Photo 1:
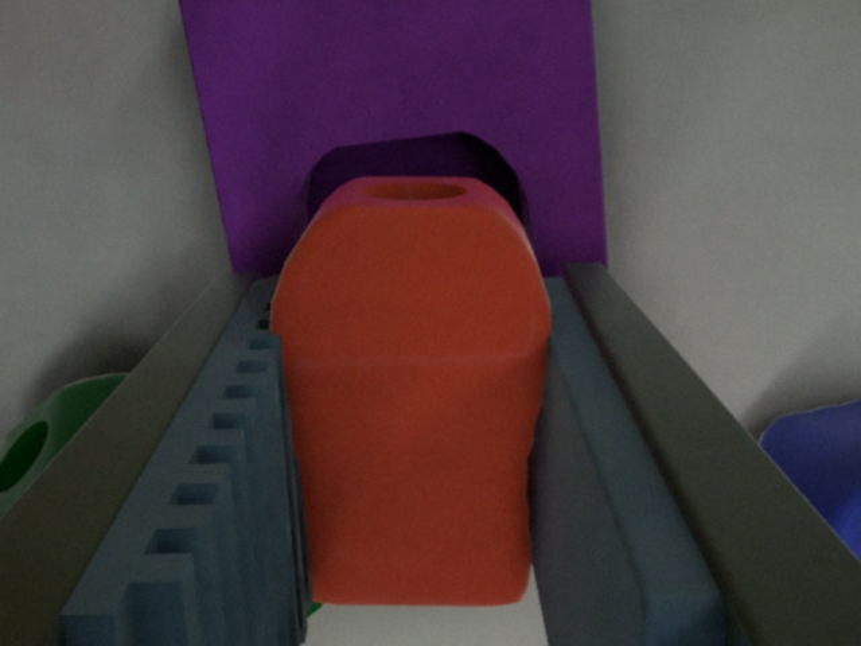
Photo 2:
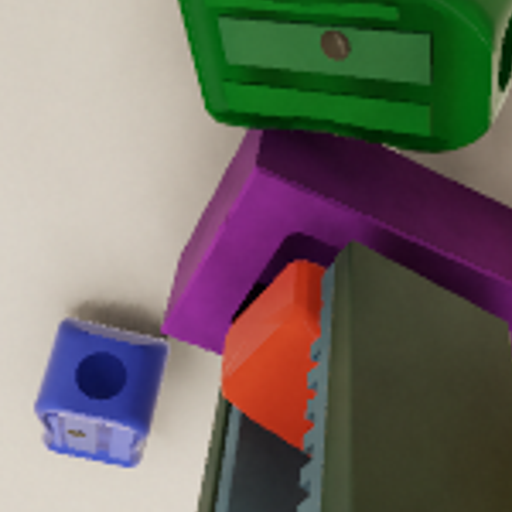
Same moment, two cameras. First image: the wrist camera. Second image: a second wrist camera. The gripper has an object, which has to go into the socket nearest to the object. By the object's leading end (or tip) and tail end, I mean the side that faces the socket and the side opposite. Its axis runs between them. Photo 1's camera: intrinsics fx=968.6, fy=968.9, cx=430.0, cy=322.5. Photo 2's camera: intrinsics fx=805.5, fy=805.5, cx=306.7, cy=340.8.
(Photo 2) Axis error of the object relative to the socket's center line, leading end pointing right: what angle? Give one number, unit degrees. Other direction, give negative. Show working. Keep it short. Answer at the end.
Leading end at (368, 349)
10 mm back along its center line: (369, 409)
If it were straight, that would be at (366, 408)
The difference has a component of 2.6 px right
At about 7.93 px/mm, that's 2.6 / 7.93 = 0.3 mm
Its tail end leans asin(0.3 / 10) = 2° that way, so its leading end points left
=> -2

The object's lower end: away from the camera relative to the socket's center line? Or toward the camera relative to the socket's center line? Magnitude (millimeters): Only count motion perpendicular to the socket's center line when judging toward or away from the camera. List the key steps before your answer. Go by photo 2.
Photo 2: leading end at (368, 349), socket at (374, 328)
Photo 1: leading end at (416, 373), socket at (425, 336)
Let g be the gap along the axis, d the offset away from photo 2's camera, and s the offset to the right in photo 2
s ≈ -0.8 mm
In photo 2 it looks 2.8 mm out along the axis: 0.74 g + 0.68 d = 2.8
In photo 1 it looks 3.3 mm out along the axis: 0.35 g - 0.58 d - 0.74 s = 3.3
Solving: g = 5.2 mm, d = -1.5 mm
=> toward, 1.5 mm

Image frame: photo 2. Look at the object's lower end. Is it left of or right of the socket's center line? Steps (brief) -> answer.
Leading end at (368, 349), socket at (374, 328)
Gap along the axis ≈ 5.2 mm
Pushed straight in, it lands at (368, 320)
Its miss has a component of 5.4 px left
Scale that way ≈ 7.18 px/mm
Offset = 5.4 / 7.18 = 0.8 mm
=> left

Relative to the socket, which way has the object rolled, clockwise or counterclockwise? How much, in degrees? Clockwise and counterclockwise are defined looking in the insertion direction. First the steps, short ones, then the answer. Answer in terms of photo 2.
Across its leading end, its midline runs from (259, 296) to (463, 395)
Matched to the socket, that would run from (251, 306) to (473, 387)
So it's rolled about 7° clockwise
=> clockwise, 7°
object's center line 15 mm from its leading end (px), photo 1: (411, 446)
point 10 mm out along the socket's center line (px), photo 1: (424, 378)
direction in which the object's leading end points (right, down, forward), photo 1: [0.01, -0.30, 0.95]
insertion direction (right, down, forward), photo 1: [0.00, -0.33, 0.94]
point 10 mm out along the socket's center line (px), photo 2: (373, 384)
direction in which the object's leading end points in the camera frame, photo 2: [0.03, -0.76, 0.65]
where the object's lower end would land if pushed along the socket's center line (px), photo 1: (416, 352)

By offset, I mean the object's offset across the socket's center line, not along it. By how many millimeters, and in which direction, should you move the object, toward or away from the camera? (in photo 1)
1.6 mm toward the camera

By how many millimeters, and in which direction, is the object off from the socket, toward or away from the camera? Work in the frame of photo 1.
1.6 mm away from the camera
